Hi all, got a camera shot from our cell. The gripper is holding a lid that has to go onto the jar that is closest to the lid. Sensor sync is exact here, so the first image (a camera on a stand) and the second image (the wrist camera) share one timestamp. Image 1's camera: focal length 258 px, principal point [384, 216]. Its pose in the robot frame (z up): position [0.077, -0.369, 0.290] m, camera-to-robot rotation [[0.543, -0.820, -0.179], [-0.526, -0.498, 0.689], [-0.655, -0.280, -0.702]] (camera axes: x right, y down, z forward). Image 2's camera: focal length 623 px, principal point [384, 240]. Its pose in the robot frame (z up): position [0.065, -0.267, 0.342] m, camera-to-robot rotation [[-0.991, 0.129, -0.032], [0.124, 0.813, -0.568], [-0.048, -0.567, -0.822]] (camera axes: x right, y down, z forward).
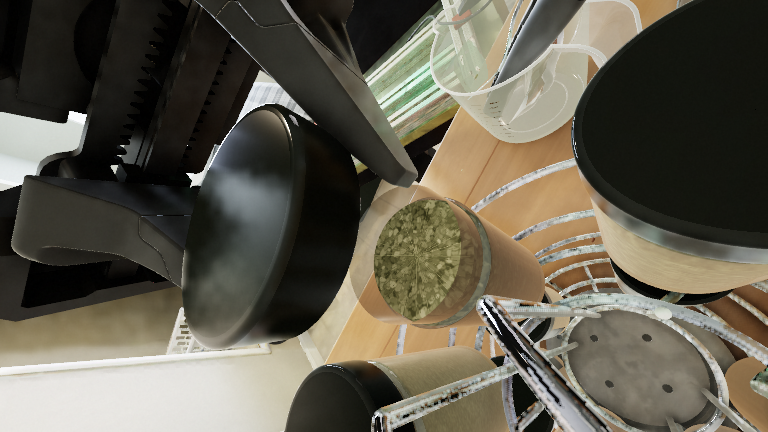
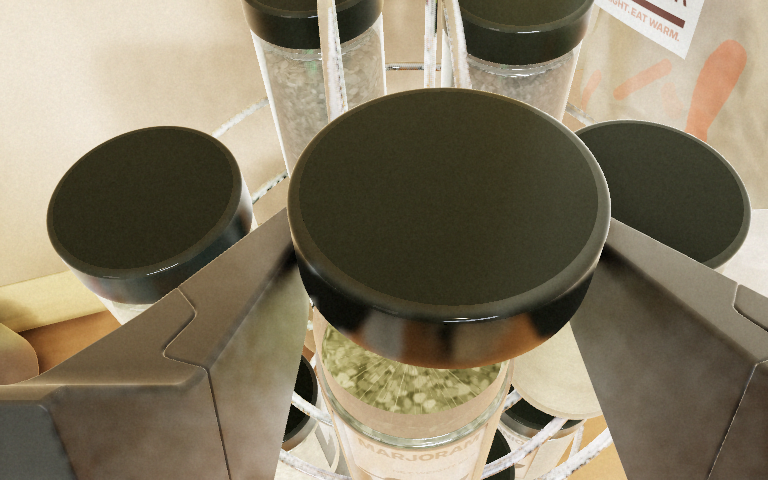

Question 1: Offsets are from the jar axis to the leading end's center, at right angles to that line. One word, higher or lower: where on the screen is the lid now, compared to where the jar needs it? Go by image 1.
lower
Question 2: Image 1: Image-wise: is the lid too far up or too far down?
Too far down
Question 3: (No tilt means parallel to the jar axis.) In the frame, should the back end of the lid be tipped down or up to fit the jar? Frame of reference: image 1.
up
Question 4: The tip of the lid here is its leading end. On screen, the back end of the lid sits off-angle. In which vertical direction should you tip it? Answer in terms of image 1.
Up
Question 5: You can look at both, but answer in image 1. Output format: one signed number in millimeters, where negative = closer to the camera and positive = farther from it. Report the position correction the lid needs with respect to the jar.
-5.2
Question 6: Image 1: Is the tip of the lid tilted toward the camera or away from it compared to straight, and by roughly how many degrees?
Away from the camera, 3.9°
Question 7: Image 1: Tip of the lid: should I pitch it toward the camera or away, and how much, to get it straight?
Toward, 3.9°
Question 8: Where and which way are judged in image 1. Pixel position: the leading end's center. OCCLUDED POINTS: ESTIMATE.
[286, 227]
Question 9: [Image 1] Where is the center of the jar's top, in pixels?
[416, 255]
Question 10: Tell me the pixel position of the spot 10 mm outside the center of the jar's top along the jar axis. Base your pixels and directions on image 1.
[397, 249]
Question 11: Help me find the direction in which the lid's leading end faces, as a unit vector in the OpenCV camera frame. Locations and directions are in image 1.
[0.62, 0.22, 0.75]
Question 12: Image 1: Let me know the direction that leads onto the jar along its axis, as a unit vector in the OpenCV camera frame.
[0.65, 0.28, 0.70]
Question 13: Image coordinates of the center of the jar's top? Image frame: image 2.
[414, 339]
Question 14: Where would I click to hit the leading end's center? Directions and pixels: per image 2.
[442, 239]
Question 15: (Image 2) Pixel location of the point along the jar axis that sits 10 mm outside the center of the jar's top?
[413, 317]
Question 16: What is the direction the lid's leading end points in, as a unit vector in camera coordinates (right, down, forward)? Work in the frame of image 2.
[0.03, 0.64, 0.77]
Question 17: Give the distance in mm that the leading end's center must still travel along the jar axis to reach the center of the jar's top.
41.8 mm
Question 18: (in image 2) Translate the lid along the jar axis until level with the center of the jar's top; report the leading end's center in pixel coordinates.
[436, 352]
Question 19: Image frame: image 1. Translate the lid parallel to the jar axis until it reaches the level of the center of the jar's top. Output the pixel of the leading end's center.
[402, 258]
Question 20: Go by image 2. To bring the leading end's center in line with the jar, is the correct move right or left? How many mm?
left, 4.8 mm
